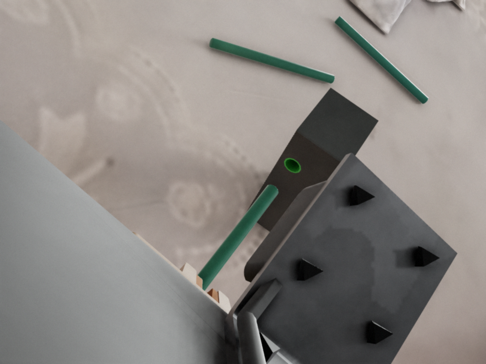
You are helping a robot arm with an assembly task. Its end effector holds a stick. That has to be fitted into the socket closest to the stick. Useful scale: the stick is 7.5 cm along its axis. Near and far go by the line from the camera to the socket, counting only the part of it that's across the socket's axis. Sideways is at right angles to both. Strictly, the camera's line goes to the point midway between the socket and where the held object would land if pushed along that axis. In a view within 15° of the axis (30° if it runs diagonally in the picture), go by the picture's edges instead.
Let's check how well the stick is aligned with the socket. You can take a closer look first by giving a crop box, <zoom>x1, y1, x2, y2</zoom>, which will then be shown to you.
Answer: <zoom>210, 140, 330, 260</zoom>
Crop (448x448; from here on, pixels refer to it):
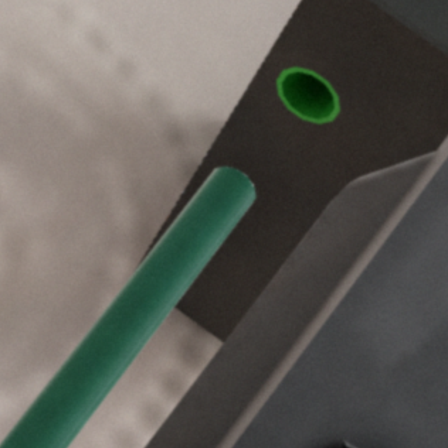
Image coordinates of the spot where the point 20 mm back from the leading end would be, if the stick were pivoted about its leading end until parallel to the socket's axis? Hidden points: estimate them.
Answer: [131, 318]
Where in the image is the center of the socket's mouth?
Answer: [308, 95]
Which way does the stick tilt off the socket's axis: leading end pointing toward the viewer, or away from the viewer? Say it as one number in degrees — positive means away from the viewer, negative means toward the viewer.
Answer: -1
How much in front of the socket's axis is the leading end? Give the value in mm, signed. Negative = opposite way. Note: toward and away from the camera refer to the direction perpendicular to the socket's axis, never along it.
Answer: 2.4
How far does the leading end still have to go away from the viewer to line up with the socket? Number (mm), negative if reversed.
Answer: 2.4
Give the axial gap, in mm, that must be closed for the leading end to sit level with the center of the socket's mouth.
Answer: 16.9 mm
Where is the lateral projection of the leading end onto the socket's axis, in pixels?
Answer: [229, 197]
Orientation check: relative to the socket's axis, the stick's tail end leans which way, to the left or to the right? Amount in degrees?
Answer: 0°
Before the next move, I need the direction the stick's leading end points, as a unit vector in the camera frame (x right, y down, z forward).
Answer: [0.52, -0.63, 0.58]
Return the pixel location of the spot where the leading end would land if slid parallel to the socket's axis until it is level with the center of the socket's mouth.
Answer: [314, 81]
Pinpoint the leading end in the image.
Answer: [235, 183]
